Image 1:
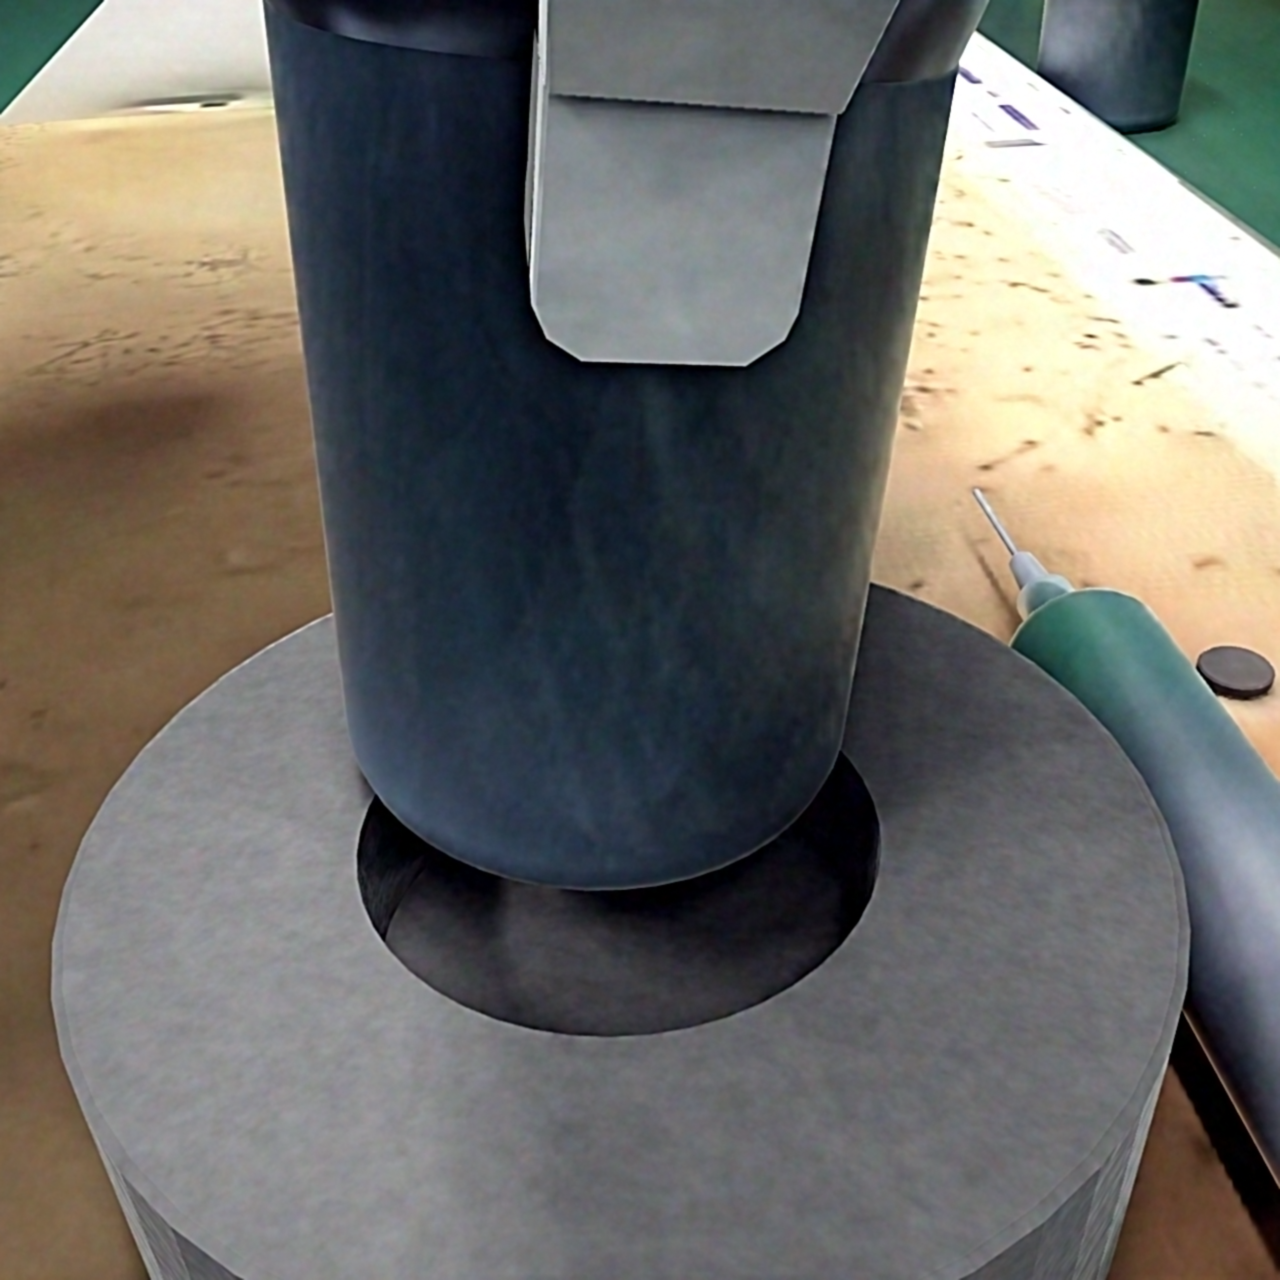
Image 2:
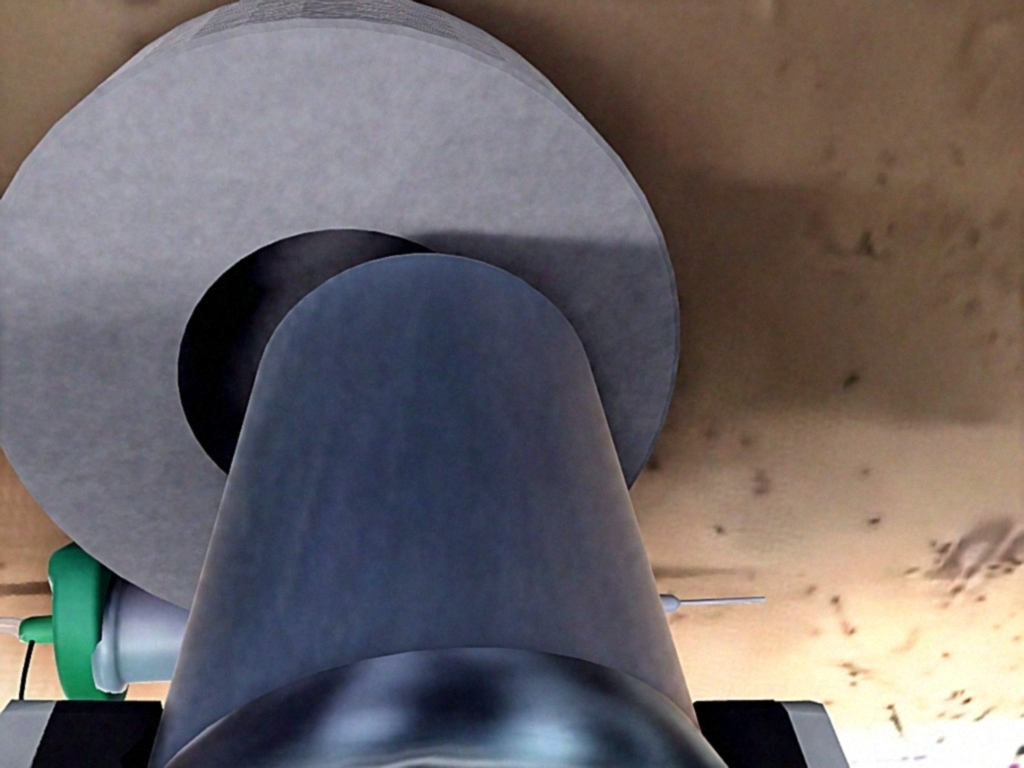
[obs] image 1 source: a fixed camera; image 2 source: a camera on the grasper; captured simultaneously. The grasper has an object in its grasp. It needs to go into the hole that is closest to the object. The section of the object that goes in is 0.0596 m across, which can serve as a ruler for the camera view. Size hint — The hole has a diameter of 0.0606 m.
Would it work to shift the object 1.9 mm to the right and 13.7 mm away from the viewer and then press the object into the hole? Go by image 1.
No. That move goes the wrong way. Swing the object's rear end 4 degrees to the left and 3 degrees away from the viewer, pivoting on its leading end. Move the object 1.9 mm to the right and 13.7 mm toward the viewer. Then guide it straight in.
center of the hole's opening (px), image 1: (618, 827)
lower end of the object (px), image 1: (595, 718)
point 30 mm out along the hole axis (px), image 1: (607, 615)
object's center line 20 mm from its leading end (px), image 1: (599, 586)
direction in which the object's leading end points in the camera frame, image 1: [-0.04, 0.78, 0.62]
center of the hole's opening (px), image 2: (350, 385)
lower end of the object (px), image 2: (427, 396)
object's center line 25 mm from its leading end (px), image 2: (428, 483)
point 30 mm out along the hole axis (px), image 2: (349, 479)
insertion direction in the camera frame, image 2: [-0.15, -0.49, 0.86]
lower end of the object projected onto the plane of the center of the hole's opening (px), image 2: (424, 381)
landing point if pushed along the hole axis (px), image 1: (598, 753)

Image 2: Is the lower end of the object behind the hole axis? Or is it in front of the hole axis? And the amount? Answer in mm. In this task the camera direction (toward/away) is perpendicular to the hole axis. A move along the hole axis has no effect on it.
0.2 mm behind
